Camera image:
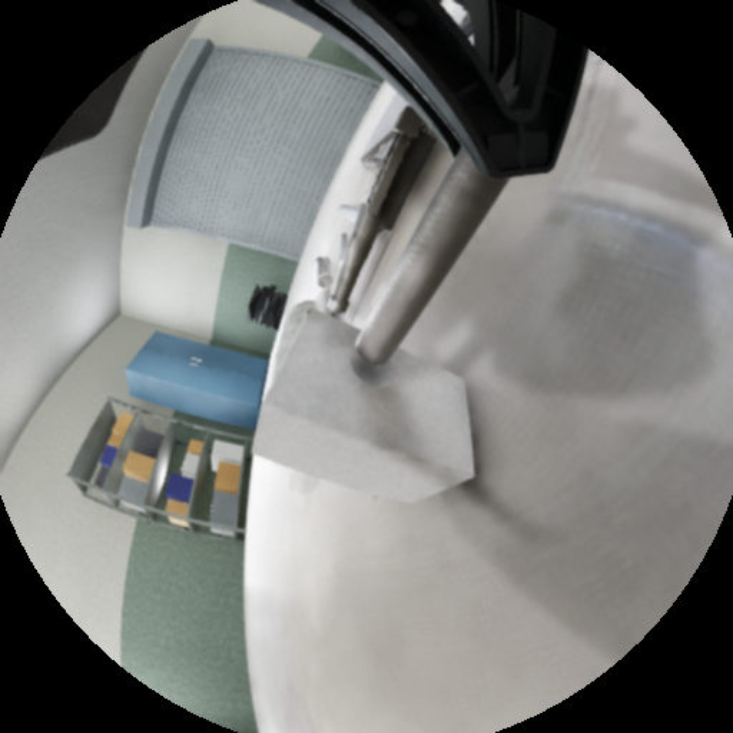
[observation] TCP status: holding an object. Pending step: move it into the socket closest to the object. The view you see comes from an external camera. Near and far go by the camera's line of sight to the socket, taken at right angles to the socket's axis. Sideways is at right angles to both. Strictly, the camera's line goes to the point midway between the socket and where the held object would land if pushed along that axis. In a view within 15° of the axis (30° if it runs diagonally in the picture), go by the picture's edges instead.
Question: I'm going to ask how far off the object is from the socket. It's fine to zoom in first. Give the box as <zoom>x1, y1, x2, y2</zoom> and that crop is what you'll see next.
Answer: <zoom>250, 240, 490, 480</zoom>
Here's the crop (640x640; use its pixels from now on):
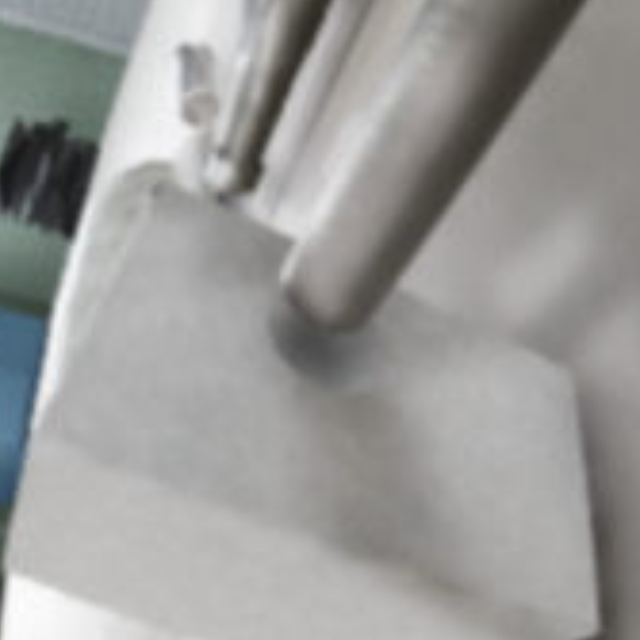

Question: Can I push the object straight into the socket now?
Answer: Not yet. Tilt the object's tail end 3.2° to the right, pivoting on its leading end. Move the object 3 mm to the right and 2 mm further from the camera. Then slide it straight in.

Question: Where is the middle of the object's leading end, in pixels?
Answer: (325, 297)

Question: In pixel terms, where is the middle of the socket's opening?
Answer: (329, 336)

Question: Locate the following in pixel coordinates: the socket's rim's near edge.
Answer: (301, 376)

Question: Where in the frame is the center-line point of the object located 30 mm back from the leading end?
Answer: (466, 63)

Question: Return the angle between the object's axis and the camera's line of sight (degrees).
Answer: 48.7°

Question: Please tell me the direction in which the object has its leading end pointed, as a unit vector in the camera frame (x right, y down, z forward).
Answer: [-0.37, 0.61, 0.70]
